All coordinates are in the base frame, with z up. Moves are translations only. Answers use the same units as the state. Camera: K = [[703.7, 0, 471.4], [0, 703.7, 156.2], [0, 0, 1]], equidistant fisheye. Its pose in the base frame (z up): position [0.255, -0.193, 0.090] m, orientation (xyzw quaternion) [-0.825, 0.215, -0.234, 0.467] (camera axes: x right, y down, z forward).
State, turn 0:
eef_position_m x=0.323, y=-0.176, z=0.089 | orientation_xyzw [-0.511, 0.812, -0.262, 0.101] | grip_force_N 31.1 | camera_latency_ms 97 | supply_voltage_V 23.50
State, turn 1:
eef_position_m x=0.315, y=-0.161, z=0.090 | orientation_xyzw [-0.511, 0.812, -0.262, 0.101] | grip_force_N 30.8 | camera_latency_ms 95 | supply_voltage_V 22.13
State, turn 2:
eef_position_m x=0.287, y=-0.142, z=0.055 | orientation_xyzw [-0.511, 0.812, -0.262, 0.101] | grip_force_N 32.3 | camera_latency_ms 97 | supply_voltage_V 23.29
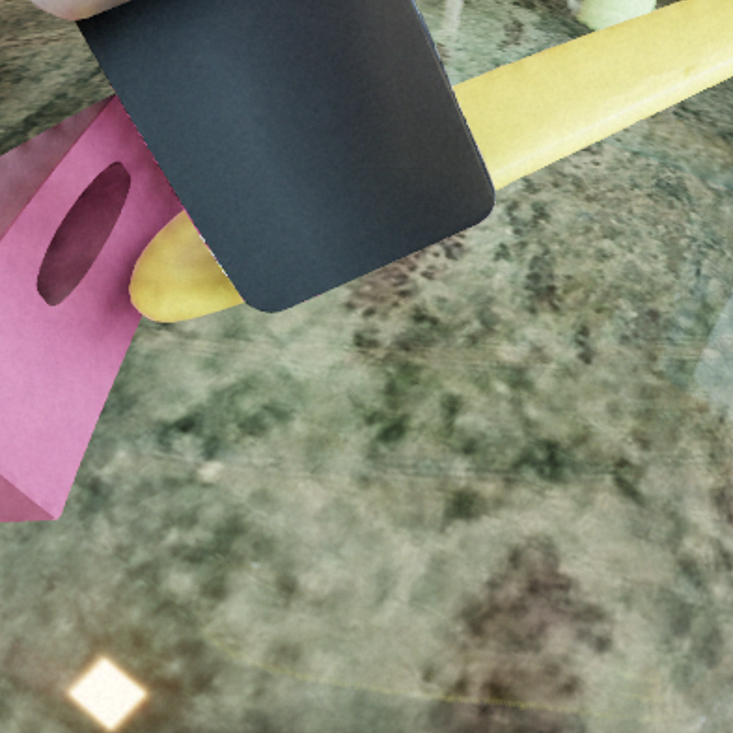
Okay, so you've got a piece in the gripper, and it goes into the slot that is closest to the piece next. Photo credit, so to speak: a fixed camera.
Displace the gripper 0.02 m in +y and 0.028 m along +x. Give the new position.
x=0.315, y=-0.122, z=0.055
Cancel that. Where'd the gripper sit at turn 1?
x=0.315, y=-0.161, z=0.090
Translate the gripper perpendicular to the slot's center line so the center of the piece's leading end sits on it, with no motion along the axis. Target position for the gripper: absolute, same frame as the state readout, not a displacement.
x=0.284, y=-0.139, z=0.061
